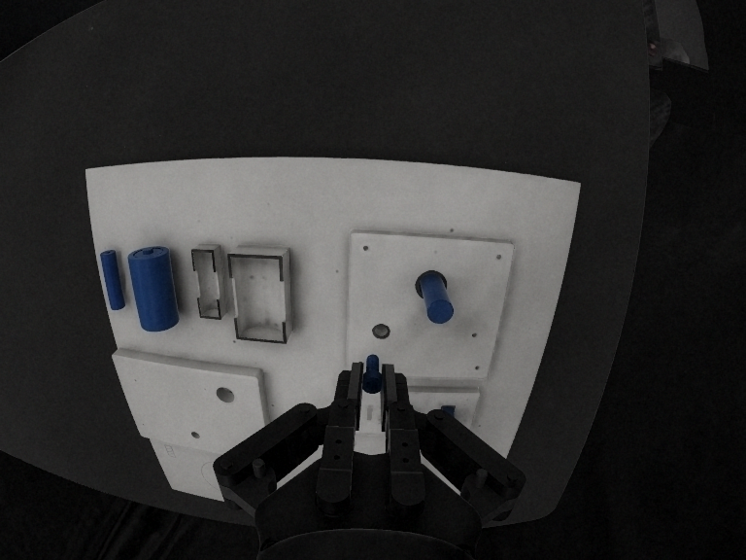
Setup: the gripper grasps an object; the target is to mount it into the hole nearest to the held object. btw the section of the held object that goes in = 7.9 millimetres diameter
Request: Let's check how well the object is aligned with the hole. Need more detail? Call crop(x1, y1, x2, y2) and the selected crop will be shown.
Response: crop(330, 300, 430, 400)
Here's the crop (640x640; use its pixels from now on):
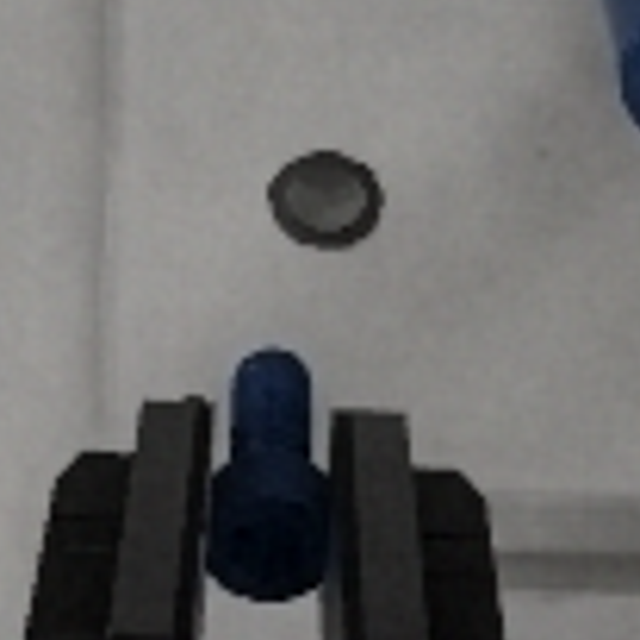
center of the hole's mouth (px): [326, 201]
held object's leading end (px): [272, 381]
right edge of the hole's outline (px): [365, 202]
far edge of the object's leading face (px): [271, 414]
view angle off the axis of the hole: 30 degrees
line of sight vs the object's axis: 34 degrees
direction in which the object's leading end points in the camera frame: [0.01, -0.37, 0.93]
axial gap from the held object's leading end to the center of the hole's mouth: 33.9 mm
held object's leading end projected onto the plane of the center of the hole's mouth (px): [280, 212]

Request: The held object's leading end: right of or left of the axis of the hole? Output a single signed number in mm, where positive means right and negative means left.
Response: -5.1

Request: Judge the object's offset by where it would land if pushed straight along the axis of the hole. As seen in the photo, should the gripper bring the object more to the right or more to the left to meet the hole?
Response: It should bring it more to the right.

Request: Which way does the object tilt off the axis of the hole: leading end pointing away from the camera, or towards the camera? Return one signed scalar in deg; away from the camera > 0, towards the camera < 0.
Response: 0

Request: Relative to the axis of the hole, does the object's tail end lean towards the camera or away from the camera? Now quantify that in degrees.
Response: 0 degrees
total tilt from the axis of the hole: 1 degree
